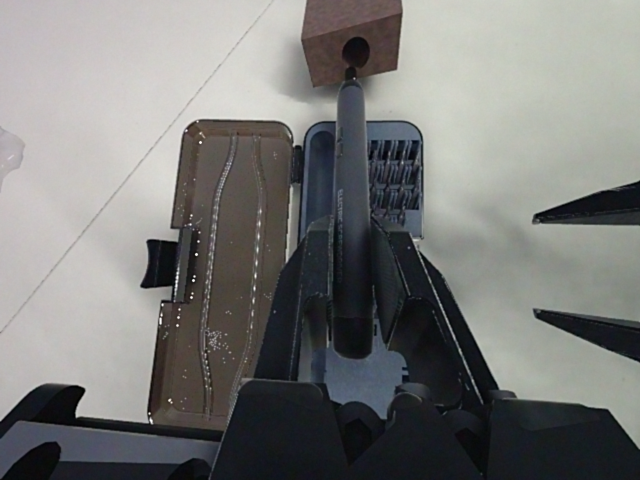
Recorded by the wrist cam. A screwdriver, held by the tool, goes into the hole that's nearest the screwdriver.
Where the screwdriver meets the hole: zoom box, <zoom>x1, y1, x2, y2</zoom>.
<zoom>260, 10, 420, 170</zoom>
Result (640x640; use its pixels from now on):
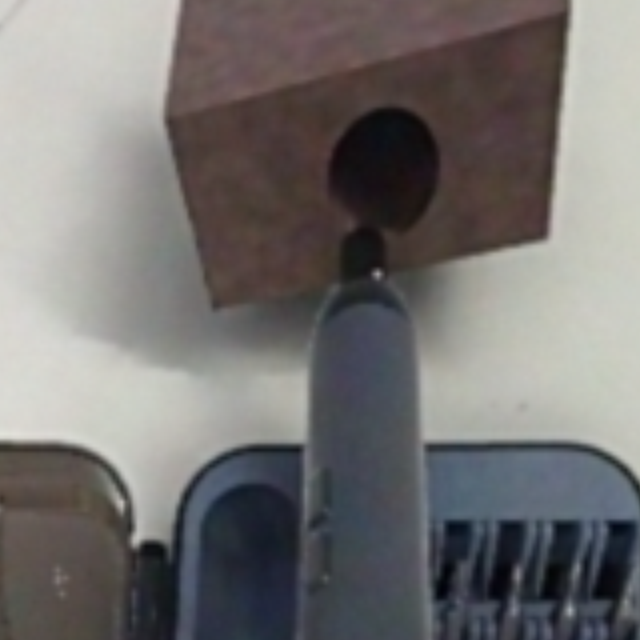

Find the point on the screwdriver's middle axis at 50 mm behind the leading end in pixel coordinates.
(363, 492)

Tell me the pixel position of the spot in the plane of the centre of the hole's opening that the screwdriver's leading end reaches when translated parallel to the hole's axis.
(363, 210)

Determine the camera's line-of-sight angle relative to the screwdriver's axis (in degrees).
30.9 degrees

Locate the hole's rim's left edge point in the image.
(325, 185)

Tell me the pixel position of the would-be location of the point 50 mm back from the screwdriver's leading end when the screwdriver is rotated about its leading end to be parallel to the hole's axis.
(358, 494)

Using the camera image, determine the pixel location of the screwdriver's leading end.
(362, 251)

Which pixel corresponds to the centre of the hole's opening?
(382, 178)

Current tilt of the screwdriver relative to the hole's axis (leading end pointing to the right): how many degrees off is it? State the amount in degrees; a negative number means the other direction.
-0.9

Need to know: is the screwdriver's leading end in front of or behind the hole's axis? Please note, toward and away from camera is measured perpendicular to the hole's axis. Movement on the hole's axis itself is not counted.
Behind

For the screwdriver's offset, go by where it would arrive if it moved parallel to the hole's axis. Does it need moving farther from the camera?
No.

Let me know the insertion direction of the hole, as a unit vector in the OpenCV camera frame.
[0.06, -0.94, 0.34]

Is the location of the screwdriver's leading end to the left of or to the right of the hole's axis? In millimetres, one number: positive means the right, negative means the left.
-3.1

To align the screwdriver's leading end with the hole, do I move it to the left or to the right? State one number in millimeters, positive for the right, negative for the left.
3.1
